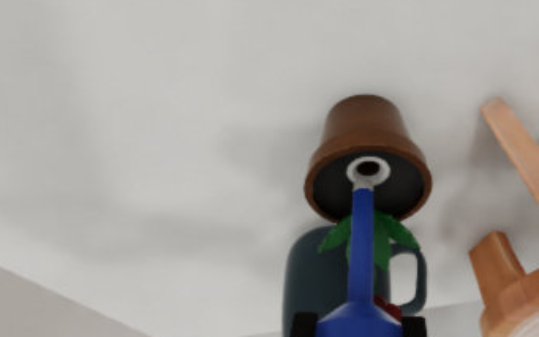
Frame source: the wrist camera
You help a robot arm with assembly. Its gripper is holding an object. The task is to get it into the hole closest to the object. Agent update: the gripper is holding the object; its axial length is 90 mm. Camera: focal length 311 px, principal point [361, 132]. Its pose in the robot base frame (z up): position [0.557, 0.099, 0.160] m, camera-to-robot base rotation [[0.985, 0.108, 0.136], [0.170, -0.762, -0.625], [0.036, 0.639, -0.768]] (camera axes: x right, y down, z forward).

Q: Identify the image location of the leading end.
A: [363, 182]
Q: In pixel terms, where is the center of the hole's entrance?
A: [368, 171]
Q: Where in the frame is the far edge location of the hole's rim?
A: [368, 181]
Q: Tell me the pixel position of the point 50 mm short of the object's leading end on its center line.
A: [360, 284]
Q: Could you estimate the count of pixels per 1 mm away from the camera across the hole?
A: 1.3
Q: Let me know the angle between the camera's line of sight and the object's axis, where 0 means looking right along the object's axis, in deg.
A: 54 degrees
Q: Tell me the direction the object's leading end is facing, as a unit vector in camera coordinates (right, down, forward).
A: [0.03, -0.70, 0.71]
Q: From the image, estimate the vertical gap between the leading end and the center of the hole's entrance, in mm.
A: 3 mm
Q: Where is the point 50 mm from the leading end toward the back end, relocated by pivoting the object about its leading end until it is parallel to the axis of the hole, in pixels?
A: [368, 280]
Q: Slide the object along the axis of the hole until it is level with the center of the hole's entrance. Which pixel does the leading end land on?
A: [363, 178]
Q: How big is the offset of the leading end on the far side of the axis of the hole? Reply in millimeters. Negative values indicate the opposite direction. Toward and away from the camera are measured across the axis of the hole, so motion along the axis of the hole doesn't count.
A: 5
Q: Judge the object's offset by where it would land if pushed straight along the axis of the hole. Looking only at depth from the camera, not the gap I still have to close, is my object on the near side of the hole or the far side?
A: It's on the far side.
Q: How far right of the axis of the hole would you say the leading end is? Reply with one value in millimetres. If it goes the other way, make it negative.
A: -3
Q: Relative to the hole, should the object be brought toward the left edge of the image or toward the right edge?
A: It should be brought toward the right edge.
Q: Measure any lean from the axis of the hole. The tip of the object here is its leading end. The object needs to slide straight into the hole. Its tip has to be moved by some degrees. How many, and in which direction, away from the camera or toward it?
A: 4 degrees, away from the camera.
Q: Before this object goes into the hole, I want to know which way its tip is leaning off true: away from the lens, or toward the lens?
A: Toward the lens
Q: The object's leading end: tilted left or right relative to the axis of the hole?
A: right
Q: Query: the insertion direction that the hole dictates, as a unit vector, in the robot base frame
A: [0.00, 0.00, -1.00]
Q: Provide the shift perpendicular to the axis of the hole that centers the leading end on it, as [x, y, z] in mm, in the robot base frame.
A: [1.7, 5.2, 0.0]
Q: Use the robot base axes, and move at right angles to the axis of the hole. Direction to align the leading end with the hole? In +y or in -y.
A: +y
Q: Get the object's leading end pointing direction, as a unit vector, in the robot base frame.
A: [0.05, 0.09, -0.99]
